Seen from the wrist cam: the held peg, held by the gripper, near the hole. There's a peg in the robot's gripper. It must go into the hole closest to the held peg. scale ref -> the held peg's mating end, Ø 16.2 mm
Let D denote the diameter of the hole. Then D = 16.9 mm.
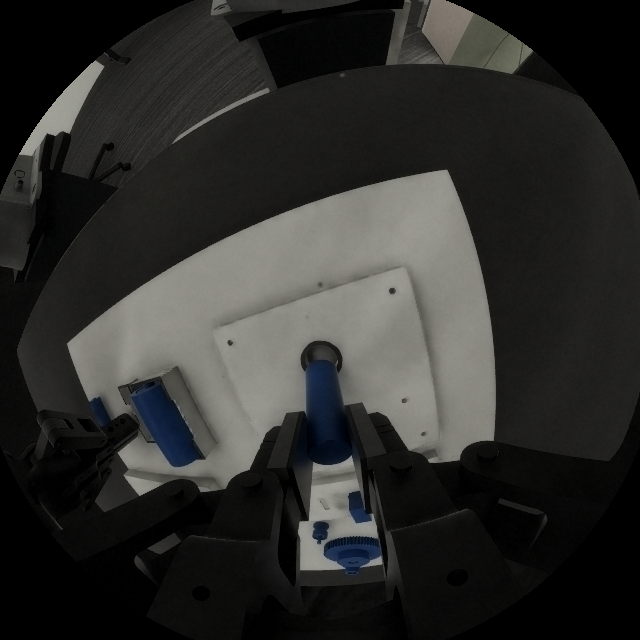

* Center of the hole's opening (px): [321, 360]
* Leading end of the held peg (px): [321, 372]
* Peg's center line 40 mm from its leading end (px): [328, 434]
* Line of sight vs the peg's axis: 37°
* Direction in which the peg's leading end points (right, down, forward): [-0.06, -0.41, 0.91]
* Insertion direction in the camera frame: [0.09, -0.18, 0.98]
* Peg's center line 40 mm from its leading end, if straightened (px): [311, 415]
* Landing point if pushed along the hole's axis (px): [321, 369]

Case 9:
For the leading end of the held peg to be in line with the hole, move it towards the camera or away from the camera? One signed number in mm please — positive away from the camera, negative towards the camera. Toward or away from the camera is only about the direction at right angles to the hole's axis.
-4.4

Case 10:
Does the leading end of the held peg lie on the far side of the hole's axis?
Yes

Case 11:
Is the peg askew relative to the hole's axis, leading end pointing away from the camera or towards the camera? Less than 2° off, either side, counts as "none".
Towards

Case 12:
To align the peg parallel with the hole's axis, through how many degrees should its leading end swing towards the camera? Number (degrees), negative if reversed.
-12

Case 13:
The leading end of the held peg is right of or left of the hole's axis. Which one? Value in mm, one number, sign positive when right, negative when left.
1.3

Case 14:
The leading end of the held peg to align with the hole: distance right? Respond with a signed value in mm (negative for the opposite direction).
-1.3

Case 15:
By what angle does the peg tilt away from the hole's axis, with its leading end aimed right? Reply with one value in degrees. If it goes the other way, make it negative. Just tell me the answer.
-11

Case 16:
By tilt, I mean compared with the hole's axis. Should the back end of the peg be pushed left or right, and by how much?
Left, 11°
